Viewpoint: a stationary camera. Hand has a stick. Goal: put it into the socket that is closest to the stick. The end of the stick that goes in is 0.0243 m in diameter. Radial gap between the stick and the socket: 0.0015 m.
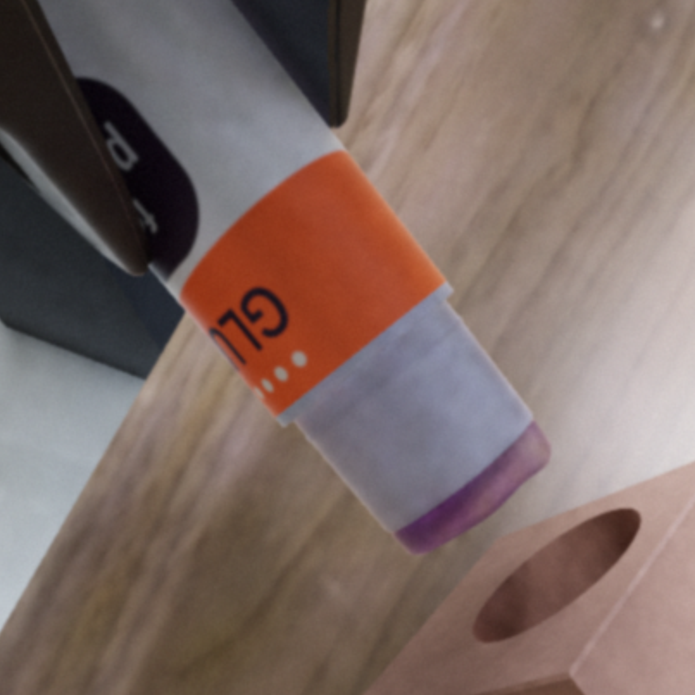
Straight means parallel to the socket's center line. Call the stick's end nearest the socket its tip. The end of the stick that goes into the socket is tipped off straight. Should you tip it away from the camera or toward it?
away

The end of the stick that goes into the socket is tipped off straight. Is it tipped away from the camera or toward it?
toward

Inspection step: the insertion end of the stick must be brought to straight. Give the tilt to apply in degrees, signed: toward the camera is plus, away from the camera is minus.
-3°

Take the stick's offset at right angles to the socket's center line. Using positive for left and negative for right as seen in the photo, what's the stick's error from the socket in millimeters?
+1.7 mm
